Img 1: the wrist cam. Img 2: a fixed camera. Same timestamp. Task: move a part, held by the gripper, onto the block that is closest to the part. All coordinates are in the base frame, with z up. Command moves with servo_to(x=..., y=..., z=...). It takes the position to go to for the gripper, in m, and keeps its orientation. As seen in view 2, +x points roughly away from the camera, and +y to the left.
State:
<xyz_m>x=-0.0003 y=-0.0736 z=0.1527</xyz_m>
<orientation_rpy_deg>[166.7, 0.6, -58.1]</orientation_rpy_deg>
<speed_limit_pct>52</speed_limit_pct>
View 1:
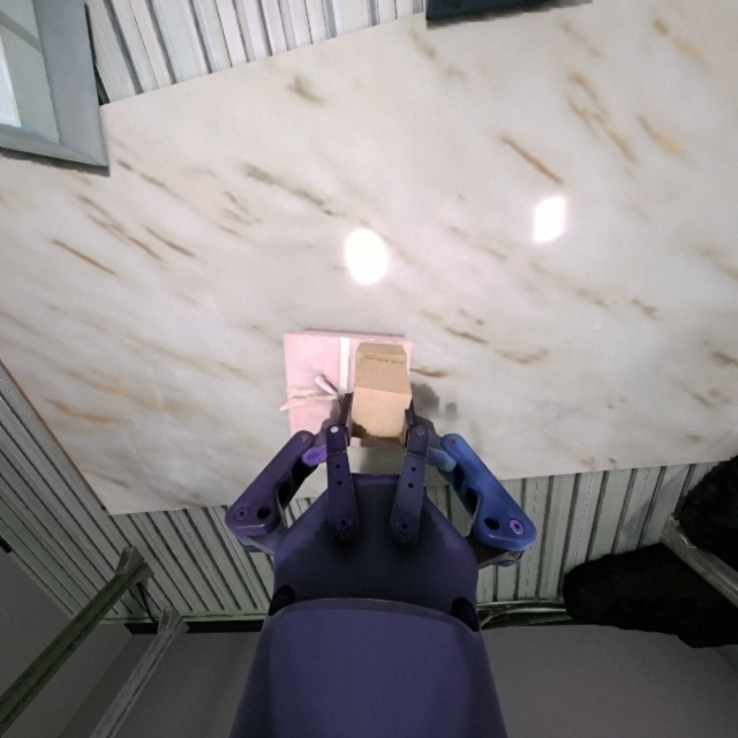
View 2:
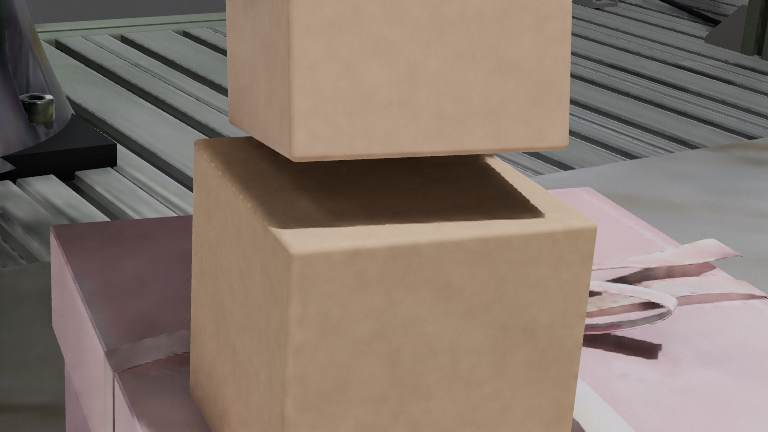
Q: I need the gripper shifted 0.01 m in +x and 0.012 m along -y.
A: servo_to(x=0.0097, y=-0.0856, z=0.1527)
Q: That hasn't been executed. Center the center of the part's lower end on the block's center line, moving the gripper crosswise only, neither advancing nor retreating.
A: servo_to(x=-0.0011, y=-0.0739, z=0.1527)
